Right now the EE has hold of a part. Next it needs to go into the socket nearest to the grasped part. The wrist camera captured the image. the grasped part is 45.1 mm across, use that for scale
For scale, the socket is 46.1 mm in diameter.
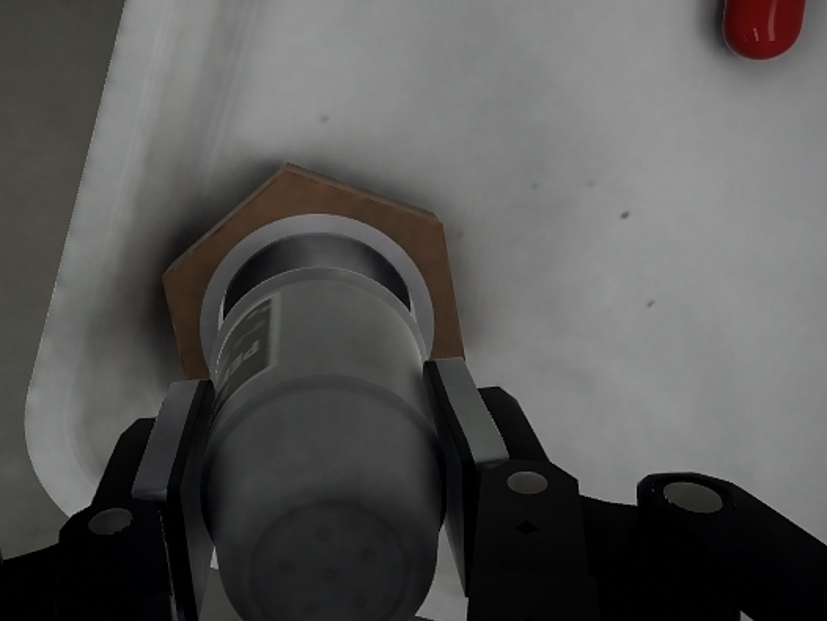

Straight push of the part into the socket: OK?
No. Shift the part 2 mm closer to the camera. Then guide it straight in.

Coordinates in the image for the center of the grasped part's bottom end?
(319, 370)

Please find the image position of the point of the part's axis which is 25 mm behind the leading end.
(321, 418)

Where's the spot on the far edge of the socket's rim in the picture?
(318, 422)

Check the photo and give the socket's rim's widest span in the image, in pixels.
198

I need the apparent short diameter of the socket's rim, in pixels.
189

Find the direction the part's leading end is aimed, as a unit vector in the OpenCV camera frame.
[-0.03, -0.21, 0.98]

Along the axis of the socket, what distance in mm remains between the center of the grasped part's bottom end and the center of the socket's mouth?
21 mm

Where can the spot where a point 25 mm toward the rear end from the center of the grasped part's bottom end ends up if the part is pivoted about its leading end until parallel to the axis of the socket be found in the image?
(320, 417)

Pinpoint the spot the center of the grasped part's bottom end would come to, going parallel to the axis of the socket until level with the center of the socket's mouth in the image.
(319, 339)
